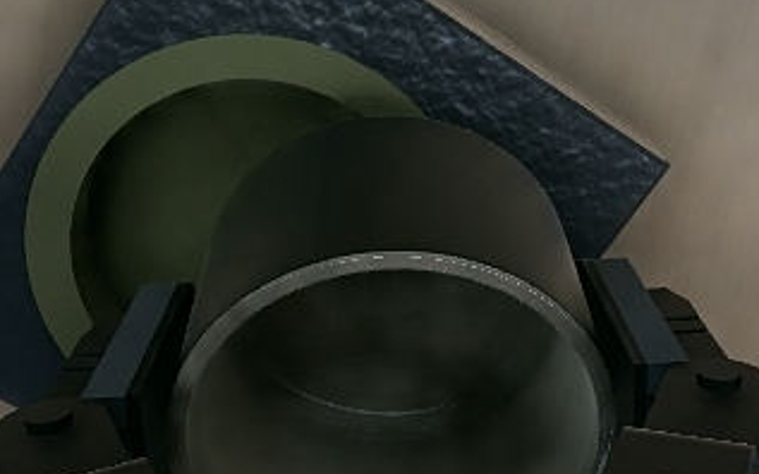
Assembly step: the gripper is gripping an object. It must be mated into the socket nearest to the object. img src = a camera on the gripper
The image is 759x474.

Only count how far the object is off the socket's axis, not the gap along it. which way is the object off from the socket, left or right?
right
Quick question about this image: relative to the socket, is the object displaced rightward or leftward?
It's displaced rightward.
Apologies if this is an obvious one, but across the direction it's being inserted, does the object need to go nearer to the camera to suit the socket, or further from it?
further
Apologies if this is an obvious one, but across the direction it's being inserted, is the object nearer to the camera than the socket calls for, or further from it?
nearer
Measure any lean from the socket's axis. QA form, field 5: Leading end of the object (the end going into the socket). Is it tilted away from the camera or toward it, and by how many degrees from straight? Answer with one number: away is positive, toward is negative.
-10°
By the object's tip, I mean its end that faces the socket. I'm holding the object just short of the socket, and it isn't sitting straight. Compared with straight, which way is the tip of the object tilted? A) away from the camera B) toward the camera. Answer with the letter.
B
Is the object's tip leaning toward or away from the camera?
It's leaning toward the camera.
